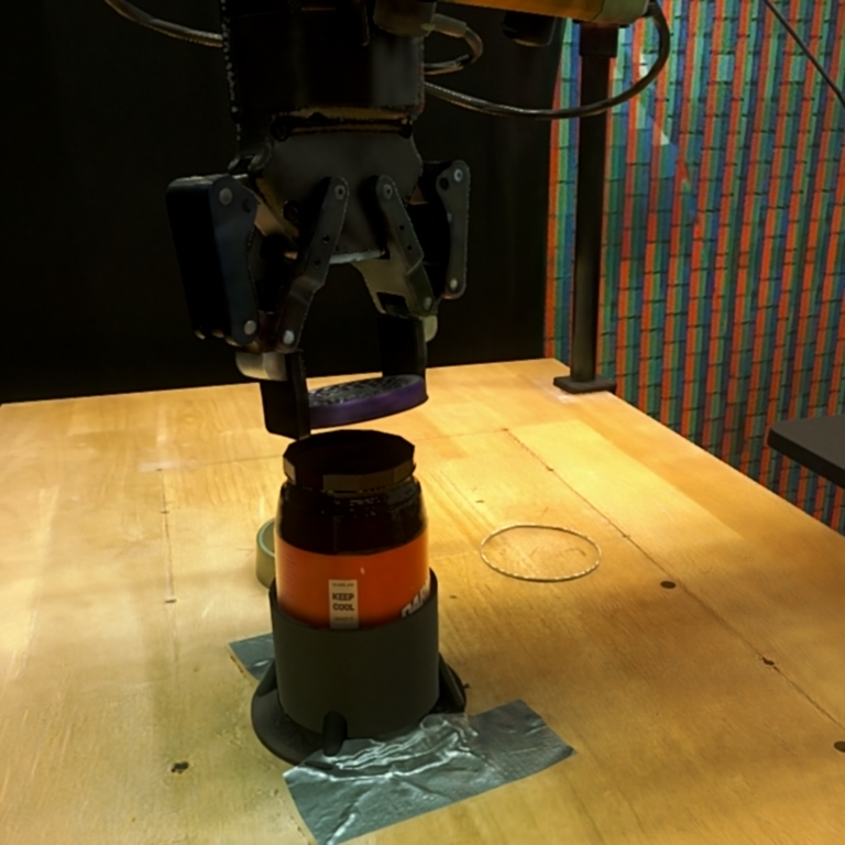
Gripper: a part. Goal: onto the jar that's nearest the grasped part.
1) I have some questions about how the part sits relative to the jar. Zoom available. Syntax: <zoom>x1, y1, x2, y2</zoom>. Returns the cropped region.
<zoom>220, 310, 470, 560</zoom>
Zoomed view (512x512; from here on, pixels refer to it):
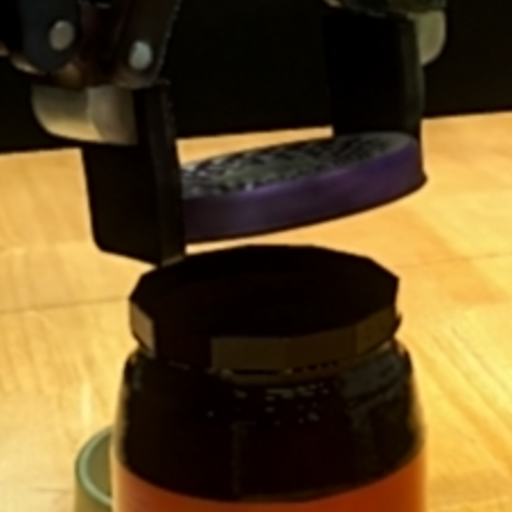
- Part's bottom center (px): (272, 207)
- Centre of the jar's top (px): (265, 287)
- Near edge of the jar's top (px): (267, 339)
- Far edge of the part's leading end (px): (274, 184)
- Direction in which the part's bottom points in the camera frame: [0.17, 0.97, 0.18]
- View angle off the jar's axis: 69°
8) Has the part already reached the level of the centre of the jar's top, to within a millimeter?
No
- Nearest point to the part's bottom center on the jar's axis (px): (262, 191)
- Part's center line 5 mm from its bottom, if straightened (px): (271, 185)
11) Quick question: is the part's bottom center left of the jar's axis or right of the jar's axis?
Right
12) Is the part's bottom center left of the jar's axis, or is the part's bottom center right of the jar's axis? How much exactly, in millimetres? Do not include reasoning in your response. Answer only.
Right, 2 mm
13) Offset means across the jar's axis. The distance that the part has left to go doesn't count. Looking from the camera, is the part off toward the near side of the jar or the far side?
Near side
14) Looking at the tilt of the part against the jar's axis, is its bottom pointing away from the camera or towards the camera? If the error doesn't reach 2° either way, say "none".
Towards
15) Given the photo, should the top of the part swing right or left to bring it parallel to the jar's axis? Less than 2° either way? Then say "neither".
Right
